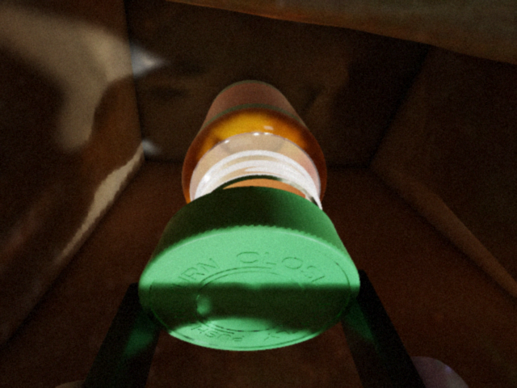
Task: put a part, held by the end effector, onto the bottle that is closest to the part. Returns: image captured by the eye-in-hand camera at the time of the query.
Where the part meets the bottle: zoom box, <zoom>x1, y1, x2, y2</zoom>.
<zoom>70, 110, 330, 370</zoom>
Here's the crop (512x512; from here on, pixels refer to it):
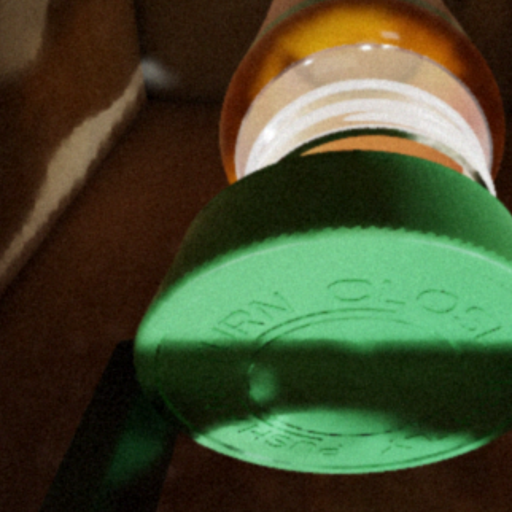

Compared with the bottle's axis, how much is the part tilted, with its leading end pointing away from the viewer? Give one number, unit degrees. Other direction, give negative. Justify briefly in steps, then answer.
If it were straight, the part would be seen about 51° from end-on
It's seen about 51° from end-on
Its tail end leans 51 - 51 = 0°
Answer: 0

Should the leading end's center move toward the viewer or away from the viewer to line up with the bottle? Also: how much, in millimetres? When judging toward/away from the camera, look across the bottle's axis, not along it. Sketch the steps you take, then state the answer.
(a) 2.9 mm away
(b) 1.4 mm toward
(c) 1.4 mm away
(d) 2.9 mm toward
Leading end at (355, 292), bottle at (371, 240)
Gap along the axis ≈ 17.6 mm
Pushed straight on, it lands at (353, 232)
Its miss has a component of 9.0 px toward the viewer
Scale that way ≈ 3.08 px/mm
Offset = 9.0 / 3.08 = 2.9 mm
Answer: a
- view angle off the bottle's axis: 44°
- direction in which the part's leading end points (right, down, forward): [-0.04, -0.57, 0.82]
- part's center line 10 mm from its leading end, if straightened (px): (356, 337)
